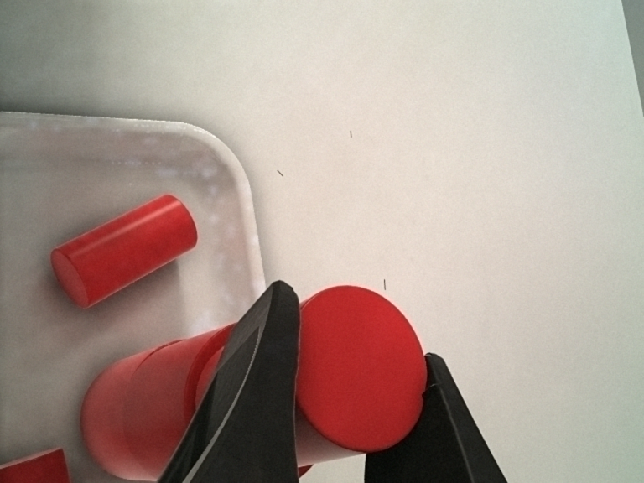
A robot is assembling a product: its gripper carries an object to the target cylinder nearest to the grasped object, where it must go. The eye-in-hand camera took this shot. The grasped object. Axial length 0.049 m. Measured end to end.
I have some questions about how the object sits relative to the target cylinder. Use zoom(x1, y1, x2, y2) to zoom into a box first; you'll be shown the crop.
zoom(110, 143, 450, 483)
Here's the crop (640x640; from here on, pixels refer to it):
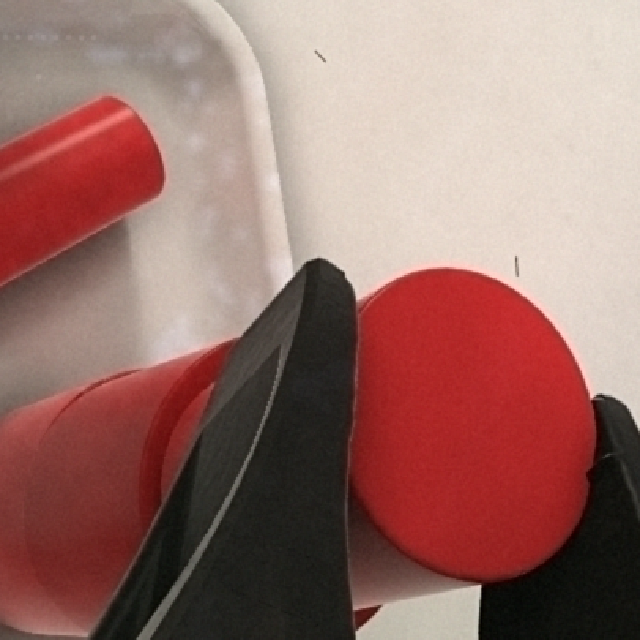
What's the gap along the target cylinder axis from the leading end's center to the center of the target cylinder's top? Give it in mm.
3 mm
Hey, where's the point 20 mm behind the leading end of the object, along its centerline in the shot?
x=347, y=464
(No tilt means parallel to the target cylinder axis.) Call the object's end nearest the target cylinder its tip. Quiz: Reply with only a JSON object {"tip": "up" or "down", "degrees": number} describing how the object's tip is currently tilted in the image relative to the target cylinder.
{"tip": "down", "degrees": 6}
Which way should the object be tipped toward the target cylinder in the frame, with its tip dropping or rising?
rising
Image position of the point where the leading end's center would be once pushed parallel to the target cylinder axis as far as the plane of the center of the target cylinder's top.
x=270, y=492
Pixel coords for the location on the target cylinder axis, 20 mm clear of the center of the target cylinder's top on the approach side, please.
x=363, y=477
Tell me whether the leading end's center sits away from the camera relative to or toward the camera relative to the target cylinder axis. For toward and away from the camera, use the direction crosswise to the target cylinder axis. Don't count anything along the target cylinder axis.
Toward
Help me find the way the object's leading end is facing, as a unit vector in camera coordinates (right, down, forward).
[-0.50, 0.34, 0.79]
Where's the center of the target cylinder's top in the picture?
x=289, y=488
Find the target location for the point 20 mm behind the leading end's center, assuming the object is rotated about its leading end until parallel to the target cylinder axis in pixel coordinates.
x=353, y=480
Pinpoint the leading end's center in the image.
x=279, y=490
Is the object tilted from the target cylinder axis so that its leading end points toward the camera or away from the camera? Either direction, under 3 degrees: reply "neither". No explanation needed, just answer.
neither
